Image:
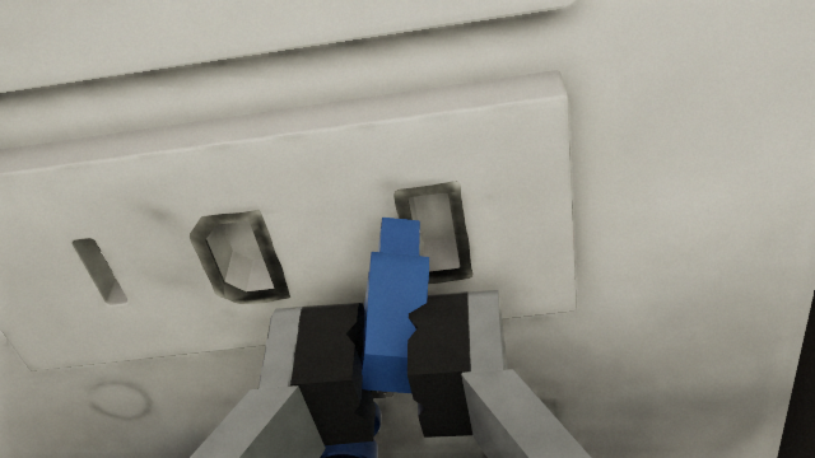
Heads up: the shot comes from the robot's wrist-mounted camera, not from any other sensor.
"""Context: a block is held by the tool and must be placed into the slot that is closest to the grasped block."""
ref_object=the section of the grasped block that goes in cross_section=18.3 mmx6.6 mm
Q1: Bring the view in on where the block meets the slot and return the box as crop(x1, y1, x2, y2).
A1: crop(250, 150, 540, 440)
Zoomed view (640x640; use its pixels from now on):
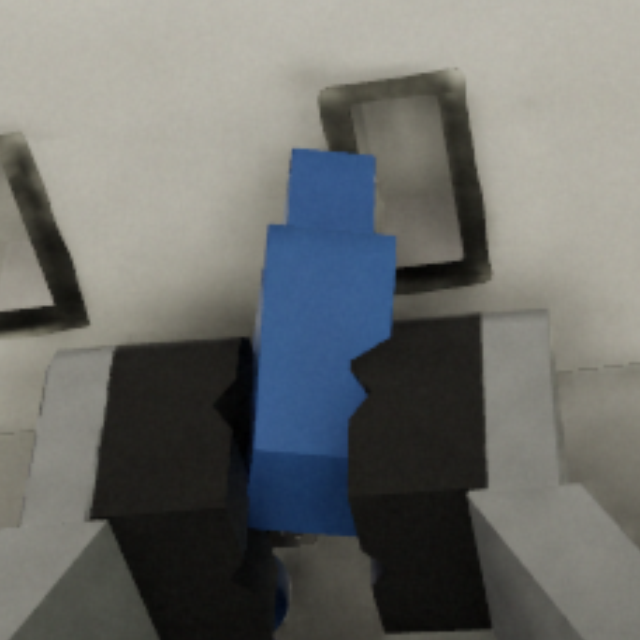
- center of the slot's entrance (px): (408, 188)
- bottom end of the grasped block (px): (321, 230)
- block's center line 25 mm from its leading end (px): (311, 482)
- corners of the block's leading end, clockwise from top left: (292, 147), (375, 155), (348, 307), (271, 300)
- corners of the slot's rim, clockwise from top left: (346, 104), (437, 92), (466, 266), (382, 276)
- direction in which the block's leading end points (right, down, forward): [0.02, -0.70, 0.71]
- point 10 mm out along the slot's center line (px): (411, 270)
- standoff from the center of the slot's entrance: 4.0 mm
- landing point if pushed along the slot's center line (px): (322, 199)
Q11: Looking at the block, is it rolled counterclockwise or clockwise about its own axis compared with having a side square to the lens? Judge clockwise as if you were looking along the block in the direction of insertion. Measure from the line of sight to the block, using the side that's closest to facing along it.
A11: clockwise
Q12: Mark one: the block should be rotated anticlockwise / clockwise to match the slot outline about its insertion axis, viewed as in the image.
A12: anticlockwise
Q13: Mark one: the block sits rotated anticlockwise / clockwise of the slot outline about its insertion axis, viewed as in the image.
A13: clockwise
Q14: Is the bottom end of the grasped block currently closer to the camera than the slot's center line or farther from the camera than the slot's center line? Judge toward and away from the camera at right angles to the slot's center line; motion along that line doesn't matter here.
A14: farther
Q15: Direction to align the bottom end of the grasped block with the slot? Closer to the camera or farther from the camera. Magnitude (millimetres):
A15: closer, 1.1 mm
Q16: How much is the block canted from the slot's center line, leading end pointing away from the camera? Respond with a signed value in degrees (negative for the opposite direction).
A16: -4
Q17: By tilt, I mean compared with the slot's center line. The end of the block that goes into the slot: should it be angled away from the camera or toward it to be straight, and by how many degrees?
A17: Away from the camera, 4°
